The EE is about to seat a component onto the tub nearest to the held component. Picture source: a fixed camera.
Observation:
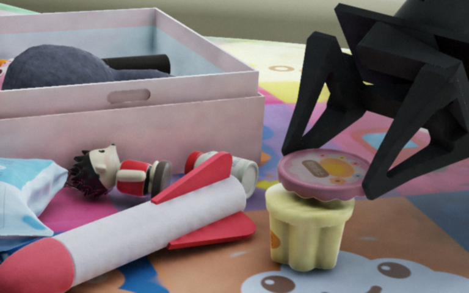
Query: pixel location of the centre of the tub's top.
[310, 197]

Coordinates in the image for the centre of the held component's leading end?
[326, 180]

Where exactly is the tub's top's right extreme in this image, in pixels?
[355, 201]

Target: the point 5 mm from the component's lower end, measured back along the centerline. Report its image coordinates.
[326, 172]

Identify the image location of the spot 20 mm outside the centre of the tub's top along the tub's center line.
[312, 165]

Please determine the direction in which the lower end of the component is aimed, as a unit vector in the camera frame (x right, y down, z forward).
[-0.03, 0.92, 0.40]

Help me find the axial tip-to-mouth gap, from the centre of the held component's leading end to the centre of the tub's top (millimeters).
6.4 mm

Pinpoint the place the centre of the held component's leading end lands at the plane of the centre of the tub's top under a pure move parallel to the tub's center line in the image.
[325, 190]

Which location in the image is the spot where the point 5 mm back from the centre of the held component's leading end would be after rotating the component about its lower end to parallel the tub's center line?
[326, 172]

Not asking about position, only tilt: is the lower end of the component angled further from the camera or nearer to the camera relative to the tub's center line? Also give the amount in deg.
further, 3 deg

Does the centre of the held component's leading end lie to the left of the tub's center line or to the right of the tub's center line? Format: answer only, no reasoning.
right

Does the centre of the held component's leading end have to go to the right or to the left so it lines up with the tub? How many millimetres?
left, 8.4 mm

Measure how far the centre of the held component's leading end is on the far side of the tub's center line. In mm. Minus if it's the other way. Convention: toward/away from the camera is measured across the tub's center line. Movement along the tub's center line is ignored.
12.2

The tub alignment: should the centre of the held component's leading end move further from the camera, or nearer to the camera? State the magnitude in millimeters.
nearer, 12.2 mm

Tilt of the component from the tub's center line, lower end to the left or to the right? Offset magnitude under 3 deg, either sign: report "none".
none

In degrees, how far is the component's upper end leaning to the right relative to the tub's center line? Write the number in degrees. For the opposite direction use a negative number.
-1
